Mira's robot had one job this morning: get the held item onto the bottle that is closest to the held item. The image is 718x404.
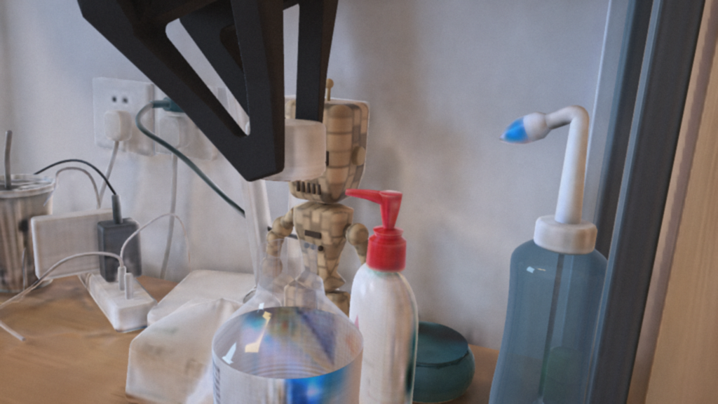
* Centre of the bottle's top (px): x=288, y=248
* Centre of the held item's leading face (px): x=285, y=174
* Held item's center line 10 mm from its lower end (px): x=285, y=147
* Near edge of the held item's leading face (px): x=285, y=182
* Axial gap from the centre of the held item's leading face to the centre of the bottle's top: 28.5 mm
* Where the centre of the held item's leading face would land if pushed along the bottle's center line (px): x=283, y=248
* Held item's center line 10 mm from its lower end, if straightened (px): x=286, y=147
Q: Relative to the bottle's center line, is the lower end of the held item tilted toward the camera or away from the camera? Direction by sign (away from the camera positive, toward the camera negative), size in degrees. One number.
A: -1
